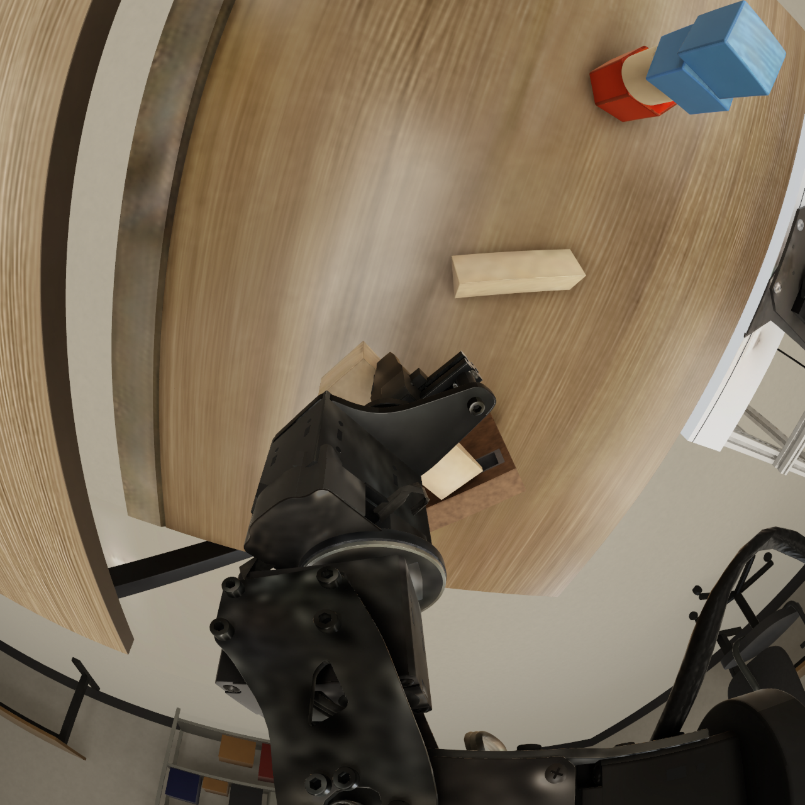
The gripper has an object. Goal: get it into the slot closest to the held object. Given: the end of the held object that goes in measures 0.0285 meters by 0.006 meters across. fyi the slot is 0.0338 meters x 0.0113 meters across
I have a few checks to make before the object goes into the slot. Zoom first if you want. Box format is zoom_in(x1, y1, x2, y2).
zoom_in(280, 270, 620, 610)
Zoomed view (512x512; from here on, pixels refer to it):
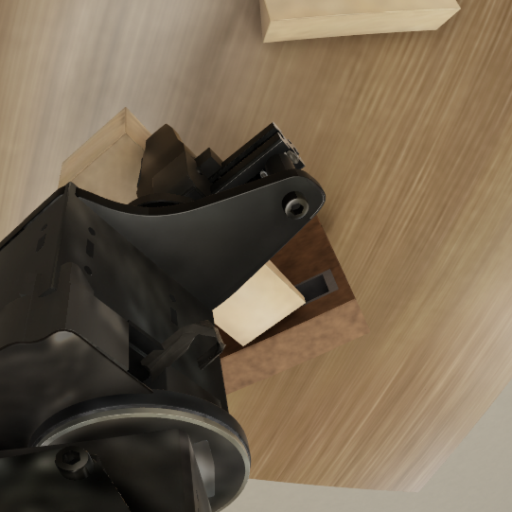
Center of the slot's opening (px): (286, 301)
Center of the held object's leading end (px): (274, 323)
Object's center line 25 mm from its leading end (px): (230, 281)
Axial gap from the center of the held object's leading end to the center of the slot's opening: 7.1 mm
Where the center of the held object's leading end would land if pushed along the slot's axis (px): (281, 335)
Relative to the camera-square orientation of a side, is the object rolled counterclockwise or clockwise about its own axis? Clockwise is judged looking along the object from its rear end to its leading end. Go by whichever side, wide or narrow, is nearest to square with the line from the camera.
Clockwise
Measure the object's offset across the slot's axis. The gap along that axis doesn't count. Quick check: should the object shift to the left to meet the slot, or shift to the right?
It should shift to the right.
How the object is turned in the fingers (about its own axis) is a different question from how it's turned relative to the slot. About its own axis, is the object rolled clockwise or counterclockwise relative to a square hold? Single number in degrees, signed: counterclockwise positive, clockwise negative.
0
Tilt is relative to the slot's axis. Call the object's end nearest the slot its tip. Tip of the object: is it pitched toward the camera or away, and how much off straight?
Toward, 3°
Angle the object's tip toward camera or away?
away
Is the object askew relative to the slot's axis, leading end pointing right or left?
Right
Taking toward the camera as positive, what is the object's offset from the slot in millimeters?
16.3 mm
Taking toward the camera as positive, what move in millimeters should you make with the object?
-16.3 mm
